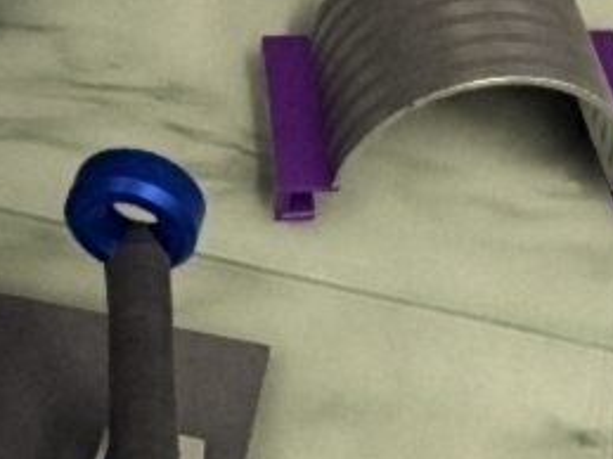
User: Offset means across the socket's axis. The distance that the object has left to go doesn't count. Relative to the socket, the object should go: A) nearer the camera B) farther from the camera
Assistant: B
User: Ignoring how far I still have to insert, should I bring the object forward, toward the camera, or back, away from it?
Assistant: I should bring it back.
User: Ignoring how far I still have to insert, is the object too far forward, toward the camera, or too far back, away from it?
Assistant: It's too far forward.
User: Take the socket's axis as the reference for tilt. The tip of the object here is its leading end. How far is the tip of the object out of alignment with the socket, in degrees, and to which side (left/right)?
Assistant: 15 degrees, left
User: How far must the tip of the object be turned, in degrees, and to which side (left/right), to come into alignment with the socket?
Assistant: 15 degrees, right
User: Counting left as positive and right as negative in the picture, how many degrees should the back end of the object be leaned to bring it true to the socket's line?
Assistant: 15°
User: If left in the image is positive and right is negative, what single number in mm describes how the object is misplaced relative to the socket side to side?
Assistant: -1.7 mm
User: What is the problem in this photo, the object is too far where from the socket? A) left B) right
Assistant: B
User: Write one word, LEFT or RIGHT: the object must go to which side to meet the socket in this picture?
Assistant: LEFT
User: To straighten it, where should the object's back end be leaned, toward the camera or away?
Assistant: It should be leaned away from the camera.
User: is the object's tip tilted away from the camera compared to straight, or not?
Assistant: yes
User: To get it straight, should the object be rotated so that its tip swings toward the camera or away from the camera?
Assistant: Toward the camera
